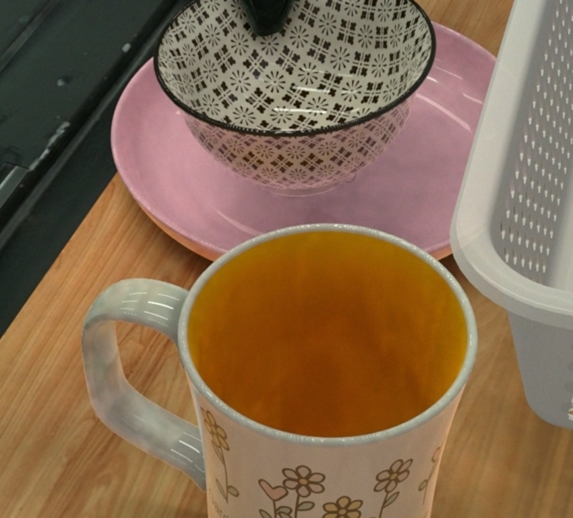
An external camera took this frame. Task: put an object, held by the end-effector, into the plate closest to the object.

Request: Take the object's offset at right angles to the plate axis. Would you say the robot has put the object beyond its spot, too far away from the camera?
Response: No
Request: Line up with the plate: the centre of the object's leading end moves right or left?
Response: right
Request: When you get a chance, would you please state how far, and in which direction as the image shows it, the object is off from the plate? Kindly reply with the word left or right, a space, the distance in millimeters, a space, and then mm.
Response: left 9 mm
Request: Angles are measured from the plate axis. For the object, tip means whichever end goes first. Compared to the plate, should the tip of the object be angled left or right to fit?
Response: Left.
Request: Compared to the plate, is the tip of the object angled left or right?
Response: Right.
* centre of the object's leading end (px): [301, 159]
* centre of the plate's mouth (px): [321, 119]
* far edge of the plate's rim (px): [322, 4]
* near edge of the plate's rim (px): [321, 265]
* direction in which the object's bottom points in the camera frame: [0.10, 0.71, 0.70]
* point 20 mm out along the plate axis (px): [322, 84]
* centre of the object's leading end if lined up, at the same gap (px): [321, 112]
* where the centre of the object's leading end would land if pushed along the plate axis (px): [301, 165]
